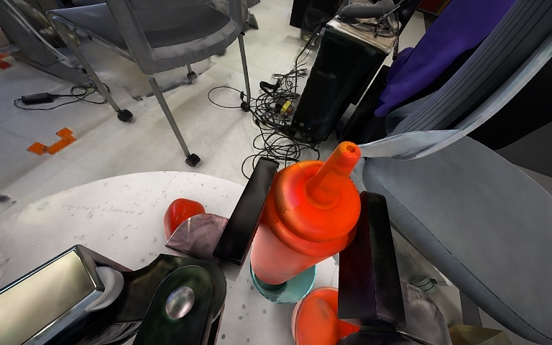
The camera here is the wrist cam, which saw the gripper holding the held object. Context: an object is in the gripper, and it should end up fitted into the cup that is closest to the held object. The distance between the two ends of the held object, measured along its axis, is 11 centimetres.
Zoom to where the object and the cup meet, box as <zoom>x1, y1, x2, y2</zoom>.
<zoom>210, 160, 390, 340</zoom>
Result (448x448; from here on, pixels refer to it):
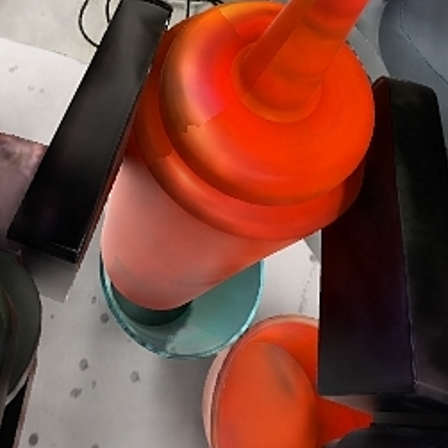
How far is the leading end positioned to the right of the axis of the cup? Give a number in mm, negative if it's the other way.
-7
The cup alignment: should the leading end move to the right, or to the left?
right
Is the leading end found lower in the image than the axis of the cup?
no
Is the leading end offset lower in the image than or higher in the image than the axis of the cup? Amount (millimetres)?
higher, 4 mm
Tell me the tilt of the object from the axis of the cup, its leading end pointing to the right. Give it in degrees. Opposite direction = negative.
-0.7
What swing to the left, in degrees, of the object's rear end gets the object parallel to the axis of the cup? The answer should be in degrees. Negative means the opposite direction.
0.7
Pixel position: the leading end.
[160, 240]
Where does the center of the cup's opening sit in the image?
[183, 258]
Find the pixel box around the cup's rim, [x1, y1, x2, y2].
[103, 179, 260, 353]
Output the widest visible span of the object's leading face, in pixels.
129 px
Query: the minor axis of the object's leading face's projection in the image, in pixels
117 px
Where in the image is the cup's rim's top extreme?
[182, 176]
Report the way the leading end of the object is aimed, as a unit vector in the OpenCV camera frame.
[-0.17, 0.53, 0.83]
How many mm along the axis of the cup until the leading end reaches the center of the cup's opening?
Can't tell exactly when looking along the axis: about 0 to 6 mm. A side view would help.
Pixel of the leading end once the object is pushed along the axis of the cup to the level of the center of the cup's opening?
[158, 241]
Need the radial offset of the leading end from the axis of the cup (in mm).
8 mm
